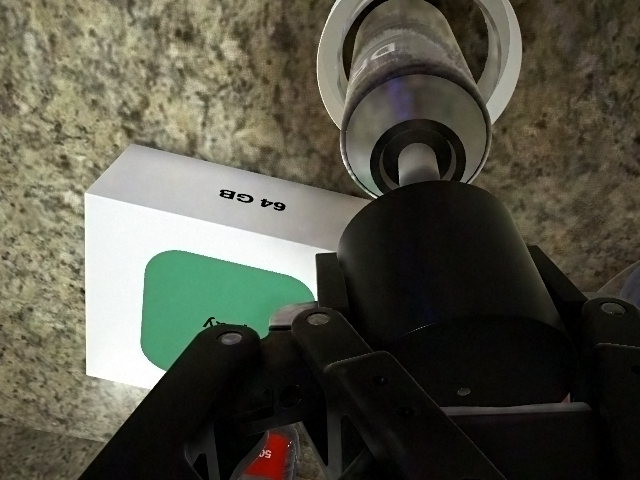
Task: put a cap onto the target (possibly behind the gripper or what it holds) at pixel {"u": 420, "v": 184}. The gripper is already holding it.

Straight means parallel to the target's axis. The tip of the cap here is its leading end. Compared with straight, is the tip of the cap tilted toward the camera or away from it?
The tip is tilted 10° toward the camera.
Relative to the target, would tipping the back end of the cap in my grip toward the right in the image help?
No
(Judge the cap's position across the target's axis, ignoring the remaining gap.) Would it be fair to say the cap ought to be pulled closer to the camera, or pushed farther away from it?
pulled
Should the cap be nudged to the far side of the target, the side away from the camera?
No
